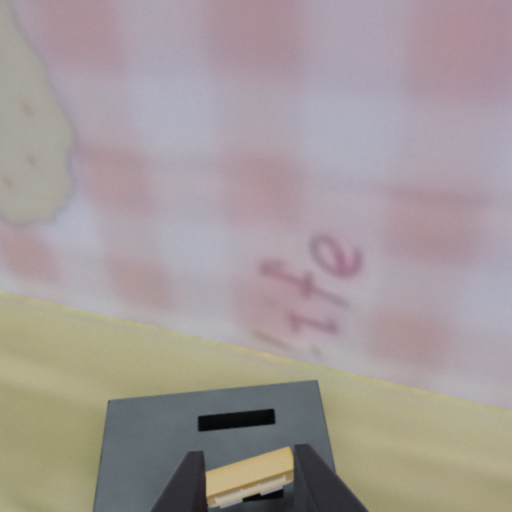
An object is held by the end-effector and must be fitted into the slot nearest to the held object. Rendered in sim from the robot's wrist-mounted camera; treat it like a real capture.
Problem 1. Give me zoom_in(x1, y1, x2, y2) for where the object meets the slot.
zoom_in(130, 292, 350, 512)
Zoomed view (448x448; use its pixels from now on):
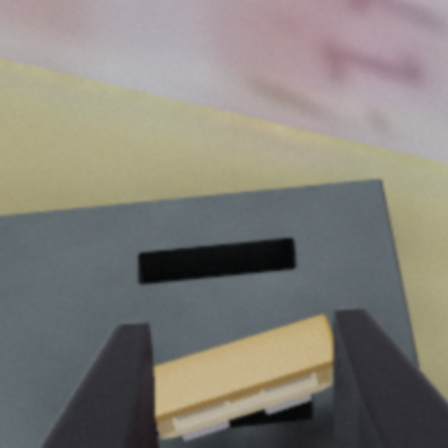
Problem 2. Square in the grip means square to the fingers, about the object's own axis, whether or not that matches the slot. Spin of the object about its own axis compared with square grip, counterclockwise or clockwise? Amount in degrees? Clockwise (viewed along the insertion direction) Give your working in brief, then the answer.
Across its bottom, its midline runs from (184, 438) to (310, 398)
Square in the fingers, that would run from (182, 423) to (313, 412)
So it's rolled about 13° counterclockwise
Answer: counterclockwise, 13 degrees
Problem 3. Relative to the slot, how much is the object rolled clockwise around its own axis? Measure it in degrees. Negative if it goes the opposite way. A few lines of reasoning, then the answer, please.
Across its bottom, its midline runs from (184, 438) to (310, 398)
Matched to the slot, that would run from (182, 425) to (312, 411)
So it's rolled about 11° counterclockwise
Answer: -11
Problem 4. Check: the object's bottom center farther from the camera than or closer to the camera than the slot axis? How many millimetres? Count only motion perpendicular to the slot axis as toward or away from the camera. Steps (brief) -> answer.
Bottom at (247, 418), slot at (226, 408)
Gap along the axis ≈ 1.7 mm
Pushed straight in, it lands at (248, 425)
Its miss has a component of 20.6 px closer to the camera
Scale that way ≈ 9.14 px/mm
Offset = 20.6 / 9.14 = 2.3 mm
Answer: closer, 2.3 mm
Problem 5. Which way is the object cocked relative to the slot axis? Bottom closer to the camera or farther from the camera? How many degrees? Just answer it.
farther, 11 degrees
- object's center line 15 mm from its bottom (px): (240, 374)
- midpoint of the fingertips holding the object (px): (244, 368)
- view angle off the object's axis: 15 degrees
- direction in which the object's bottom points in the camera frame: [0.04, 0.62, 0.79]
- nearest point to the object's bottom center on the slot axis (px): (225, 400)
